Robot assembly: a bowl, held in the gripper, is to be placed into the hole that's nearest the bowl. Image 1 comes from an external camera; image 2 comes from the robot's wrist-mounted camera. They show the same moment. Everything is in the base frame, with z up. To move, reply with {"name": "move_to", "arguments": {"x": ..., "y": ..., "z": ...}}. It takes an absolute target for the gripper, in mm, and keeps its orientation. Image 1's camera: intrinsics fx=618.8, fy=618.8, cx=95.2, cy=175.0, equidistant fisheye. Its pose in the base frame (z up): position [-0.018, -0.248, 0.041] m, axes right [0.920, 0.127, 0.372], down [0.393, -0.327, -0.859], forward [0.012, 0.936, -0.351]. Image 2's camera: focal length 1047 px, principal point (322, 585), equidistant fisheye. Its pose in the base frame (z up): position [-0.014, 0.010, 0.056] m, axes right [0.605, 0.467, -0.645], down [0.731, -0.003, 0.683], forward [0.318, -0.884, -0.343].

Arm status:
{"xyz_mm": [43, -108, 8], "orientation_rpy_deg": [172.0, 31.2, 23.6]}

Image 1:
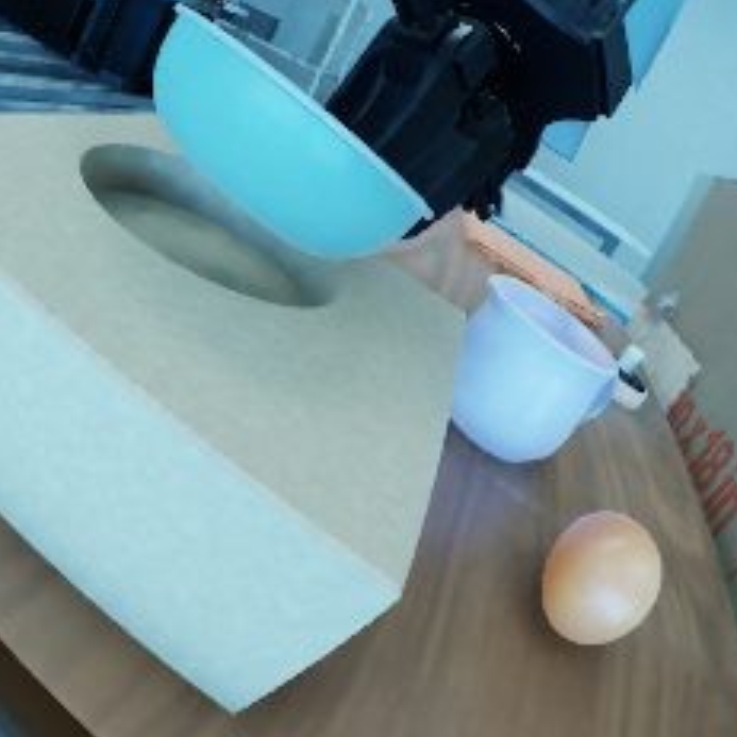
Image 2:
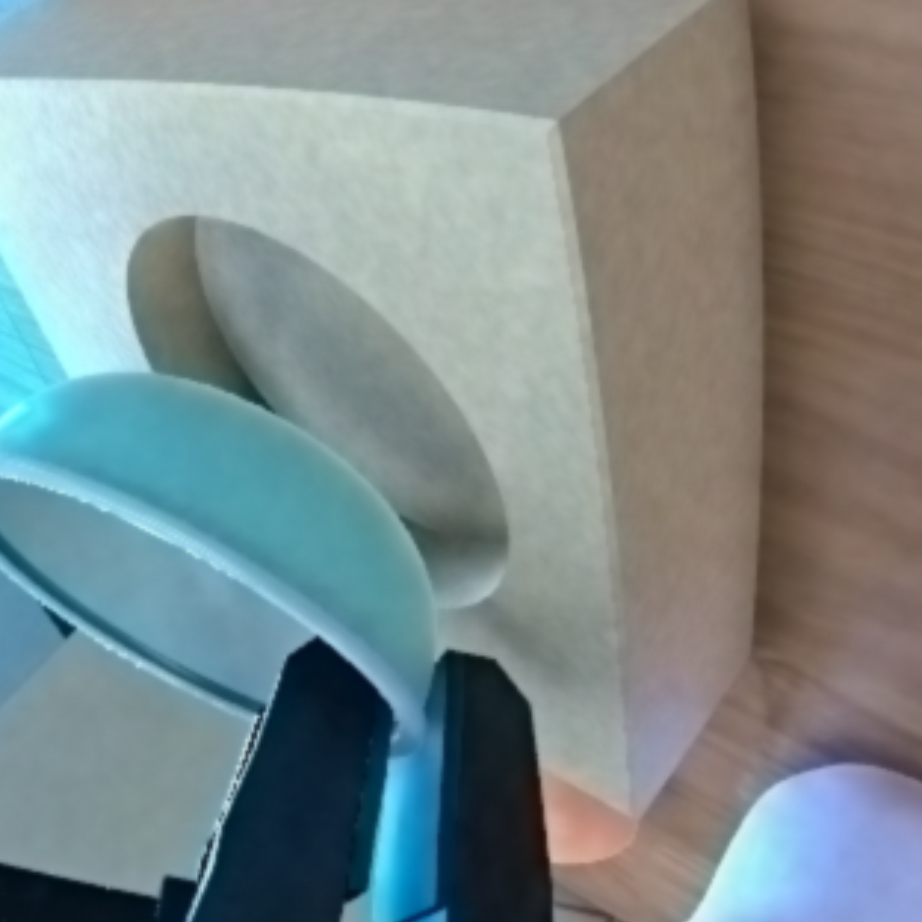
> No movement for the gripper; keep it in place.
{"name": "move_to", "arguments": {"x": 43, "y": -108, "z": 8}}

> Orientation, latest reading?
[172.0, 31.2, 23.6]
